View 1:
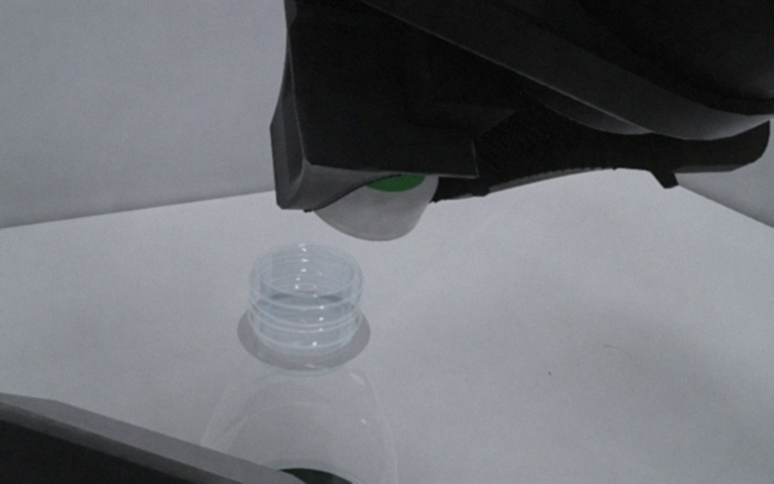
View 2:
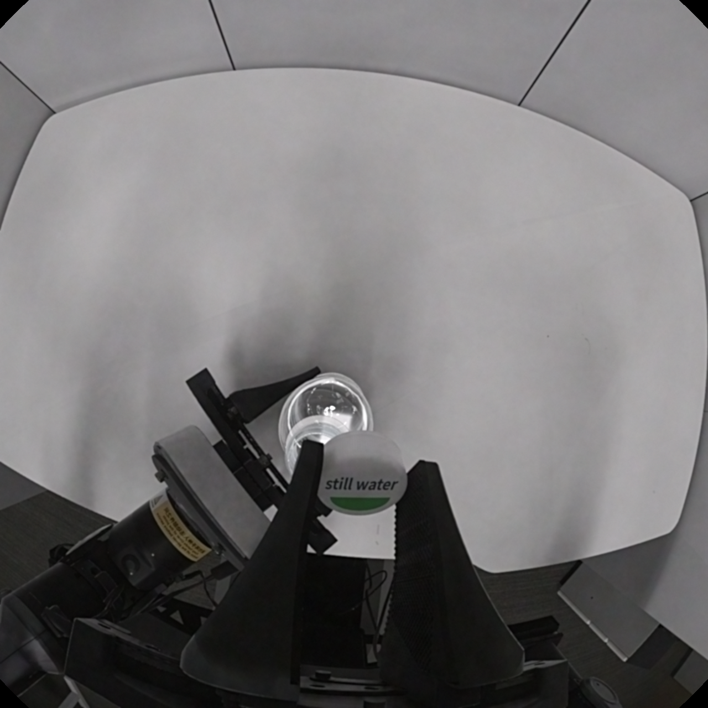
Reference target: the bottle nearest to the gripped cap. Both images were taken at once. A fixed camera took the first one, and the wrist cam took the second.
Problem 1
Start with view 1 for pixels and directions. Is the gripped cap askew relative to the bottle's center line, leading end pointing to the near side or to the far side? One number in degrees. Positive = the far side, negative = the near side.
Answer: +20
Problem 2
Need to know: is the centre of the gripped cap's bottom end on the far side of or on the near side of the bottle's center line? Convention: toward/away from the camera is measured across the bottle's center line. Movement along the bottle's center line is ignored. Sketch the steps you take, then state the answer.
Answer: View 1: leading end at (361, 191), bottle at (307, 266)
View 2: leading end at (359, 464), bottle at (316, 460)
Let g be the gap along the axis, d the offset away from view 1's camera, and s the offset to the right in view 1
s ≈ 11.6 mm
In view 1 it looks 18.7 mm out along the axis: 0.86 g + 0.5 d - 0.02 s = 18.7
In view 2 it looks -2.6 mm out along the axis: 0.3 g - 0.89 d + 0.33 s = -2.6
Solving: g = 14.9 mm, d = 12.2 mm
Answer: Far side
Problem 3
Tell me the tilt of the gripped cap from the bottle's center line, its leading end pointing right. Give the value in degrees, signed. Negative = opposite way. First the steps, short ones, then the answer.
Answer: Leading end at (361, 191)
10 mm back along its center line: (375, 161)
If it were straight, that would be at (364, 152)
The difference has a component of 10.9 px right
At about 4.29 px/mm, that's 10.9 / 4.29 = 2.5 mm
Its back end leans asin(2.5 / 10) = 14° that way, so its leading end points left
Answer: -14
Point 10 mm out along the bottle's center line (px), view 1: (309, 228)
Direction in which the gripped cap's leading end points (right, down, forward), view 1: [-0.35, 0.62, 0.70]
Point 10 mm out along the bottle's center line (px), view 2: (314, 468)
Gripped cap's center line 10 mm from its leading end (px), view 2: (361, 484)
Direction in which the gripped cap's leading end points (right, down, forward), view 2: [-0.04, -0.40, 0.92]
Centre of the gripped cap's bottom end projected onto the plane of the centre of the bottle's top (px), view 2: (357, 453)
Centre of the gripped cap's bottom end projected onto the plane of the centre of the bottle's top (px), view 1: (357, 244)
